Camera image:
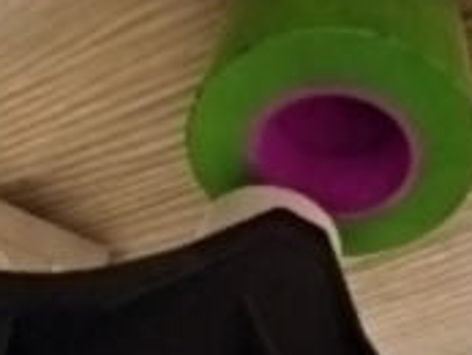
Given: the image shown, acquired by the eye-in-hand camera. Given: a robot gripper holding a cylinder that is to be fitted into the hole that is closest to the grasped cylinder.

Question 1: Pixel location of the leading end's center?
(269, 242)

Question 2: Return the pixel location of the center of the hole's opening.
(333, 158)

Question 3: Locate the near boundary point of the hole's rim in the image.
(343, 94)

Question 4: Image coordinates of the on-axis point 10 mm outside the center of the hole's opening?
(330, 192)

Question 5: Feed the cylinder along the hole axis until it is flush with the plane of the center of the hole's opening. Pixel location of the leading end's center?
(274, 216)

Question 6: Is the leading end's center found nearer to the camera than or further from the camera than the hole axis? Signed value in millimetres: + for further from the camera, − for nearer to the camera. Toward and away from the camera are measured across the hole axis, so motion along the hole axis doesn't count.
19

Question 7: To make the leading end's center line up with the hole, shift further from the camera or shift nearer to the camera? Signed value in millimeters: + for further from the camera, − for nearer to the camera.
-19

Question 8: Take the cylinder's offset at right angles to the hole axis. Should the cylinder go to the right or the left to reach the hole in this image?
The right

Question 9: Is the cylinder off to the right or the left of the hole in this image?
The left

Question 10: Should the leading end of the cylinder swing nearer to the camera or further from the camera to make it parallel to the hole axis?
Nearer

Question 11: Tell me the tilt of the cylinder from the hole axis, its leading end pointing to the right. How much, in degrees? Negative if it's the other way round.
1.0

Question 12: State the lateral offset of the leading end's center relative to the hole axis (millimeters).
21 mm
